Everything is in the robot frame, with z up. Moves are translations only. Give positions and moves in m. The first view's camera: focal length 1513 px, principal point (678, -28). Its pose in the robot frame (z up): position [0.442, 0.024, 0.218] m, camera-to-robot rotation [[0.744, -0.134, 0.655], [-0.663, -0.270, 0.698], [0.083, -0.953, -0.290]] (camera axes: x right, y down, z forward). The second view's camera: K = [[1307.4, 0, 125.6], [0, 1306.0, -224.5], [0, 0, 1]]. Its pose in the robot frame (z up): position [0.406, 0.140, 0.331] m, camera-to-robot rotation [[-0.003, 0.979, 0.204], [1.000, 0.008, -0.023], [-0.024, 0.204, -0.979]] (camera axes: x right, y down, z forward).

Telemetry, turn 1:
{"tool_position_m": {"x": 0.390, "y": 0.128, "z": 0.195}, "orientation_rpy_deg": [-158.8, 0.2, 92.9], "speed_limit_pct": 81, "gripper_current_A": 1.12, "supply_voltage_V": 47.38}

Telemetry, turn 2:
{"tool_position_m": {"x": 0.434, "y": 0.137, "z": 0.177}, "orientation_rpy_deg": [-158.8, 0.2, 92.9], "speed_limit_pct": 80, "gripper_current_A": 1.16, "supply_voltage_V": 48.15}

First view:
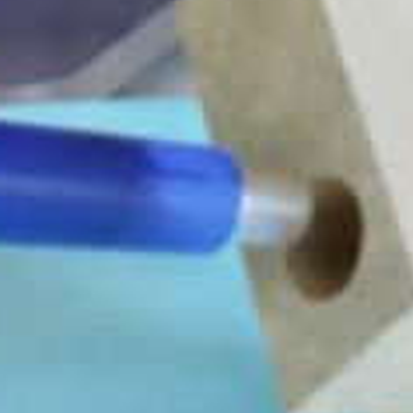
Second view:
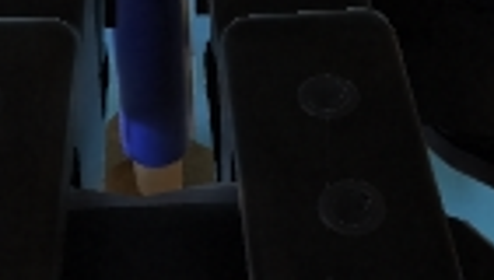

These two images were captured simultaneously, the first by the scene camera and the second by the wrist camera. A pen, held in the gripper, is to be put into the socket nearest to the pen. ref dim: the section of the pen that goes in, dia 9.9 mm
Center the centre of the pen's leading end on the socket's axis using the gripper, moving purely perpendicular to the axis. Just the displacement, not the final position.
{"x": 0.000, "y": -0.003, "z": -0.002}
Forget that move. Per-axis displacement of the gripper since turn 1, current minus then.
{"x": 0.044, "y": 0.009, "z": -0.018}
